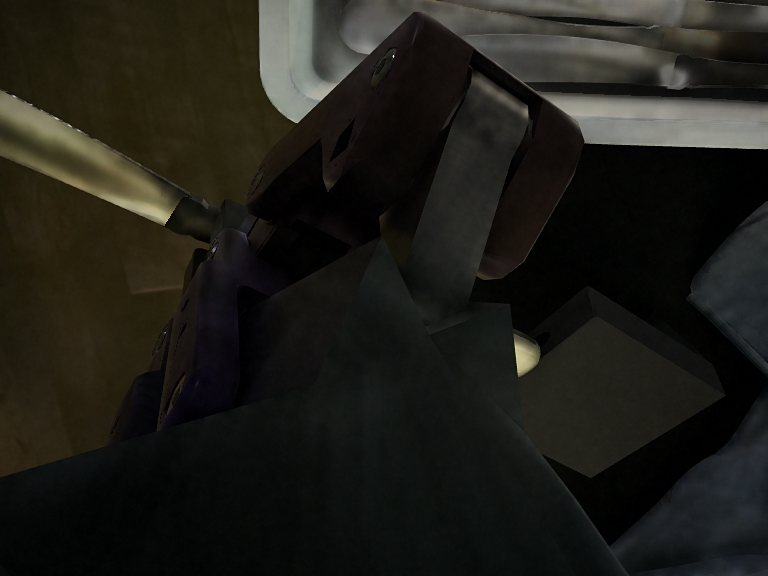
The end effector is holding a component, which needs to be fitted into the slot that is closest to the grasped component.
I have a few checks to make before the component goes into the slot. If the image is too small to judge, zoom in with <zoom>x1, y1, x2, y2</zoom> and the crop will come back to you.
<zoom>470, 310, 600, 440</zoom>
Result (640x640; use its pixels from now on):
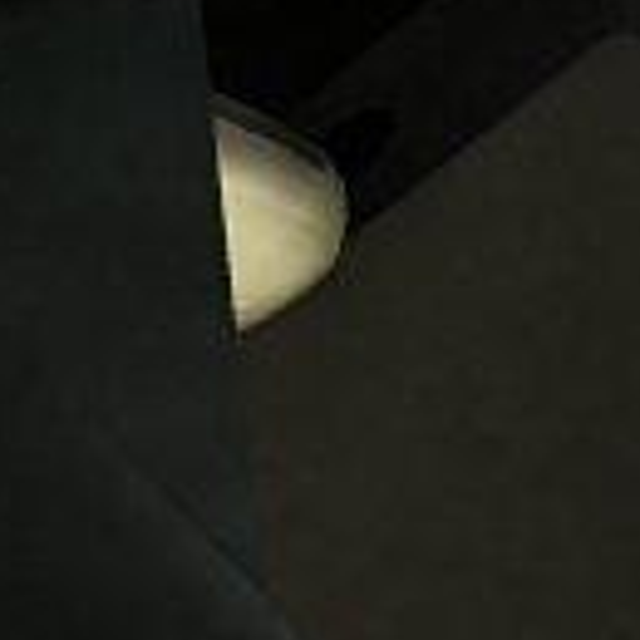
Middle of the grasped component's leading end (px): (299, 284)
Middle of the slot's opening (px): (277, 207)
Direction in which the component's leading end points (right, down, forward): [0.81, 0.37, 0.46]
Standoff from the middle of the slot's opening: 2.8 mm
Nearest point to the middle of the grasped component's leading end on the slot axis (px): (246, 190)
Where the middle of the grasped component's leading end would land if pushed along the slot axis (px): (331, 301)

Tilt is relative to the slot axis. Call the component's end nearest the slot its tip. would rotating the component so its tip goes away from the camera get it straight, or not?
no

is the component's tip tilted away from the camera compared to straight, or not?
yes

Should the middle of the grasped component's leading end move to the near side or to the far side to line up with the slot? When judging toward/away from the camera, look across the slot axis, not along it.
Far side

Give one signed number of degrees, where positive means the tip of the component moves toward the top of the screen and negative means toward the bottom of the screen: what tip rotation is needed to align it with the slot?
-3.4

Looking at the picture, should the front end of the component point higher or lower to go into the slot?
lower
